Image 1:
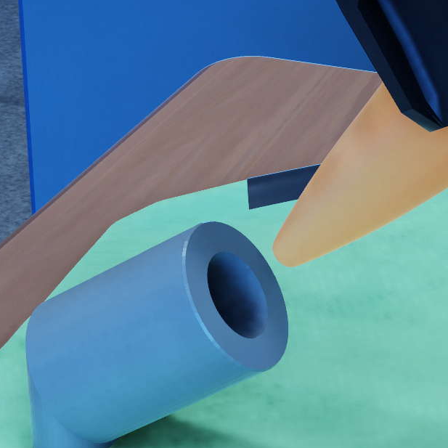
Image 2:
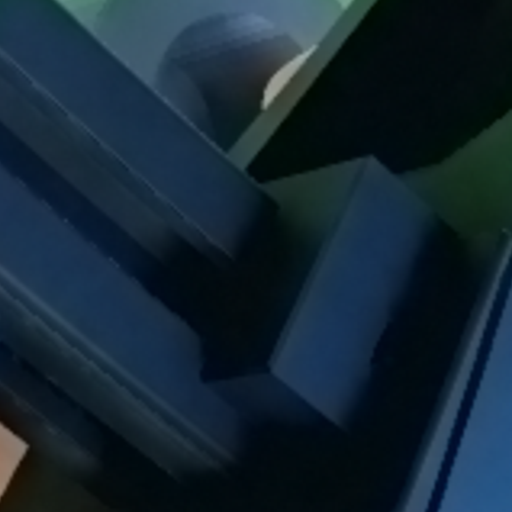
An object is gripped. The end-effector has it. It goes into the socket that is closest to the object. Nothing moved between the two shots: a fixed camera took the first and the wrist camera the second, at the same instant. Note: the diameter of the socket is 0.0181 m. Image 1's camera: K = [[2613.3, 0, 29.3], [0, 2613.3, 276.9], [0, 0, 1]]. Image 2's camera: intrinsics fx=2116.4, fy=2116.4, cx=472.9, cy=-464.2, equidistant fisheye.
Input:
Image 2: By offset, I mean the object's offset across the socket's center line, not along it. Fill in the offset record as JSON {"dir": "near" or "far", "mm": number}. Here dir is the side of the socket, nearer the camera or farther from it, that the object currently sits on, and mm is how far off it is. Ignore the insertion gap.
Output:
{"dir": "near", "mm": 3.4}
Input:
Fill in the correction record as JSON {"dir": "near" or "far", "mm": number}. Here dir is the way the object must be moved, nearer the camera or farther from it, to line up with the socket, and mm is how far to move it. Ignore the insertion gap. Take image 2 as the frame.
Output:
{"dir": "far", "mm": 3.4}
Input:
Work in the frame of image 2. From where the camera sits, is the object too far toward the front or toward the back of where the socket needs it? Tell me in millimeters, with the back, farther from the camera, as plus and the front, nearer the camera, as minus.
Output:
-3.4 mm
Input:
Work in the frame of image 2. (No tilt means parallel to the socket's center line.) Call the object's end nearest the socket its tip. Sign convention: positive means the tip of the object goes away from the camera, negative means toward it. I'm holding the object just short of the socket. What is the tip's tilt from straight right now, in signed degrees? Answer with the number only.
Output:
10.3
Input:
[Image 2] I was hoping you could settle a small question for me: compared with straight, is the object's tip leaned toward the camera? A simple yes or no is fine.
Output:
No
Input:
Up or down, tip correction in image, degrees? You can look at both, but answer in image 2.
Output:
Down 8.0°
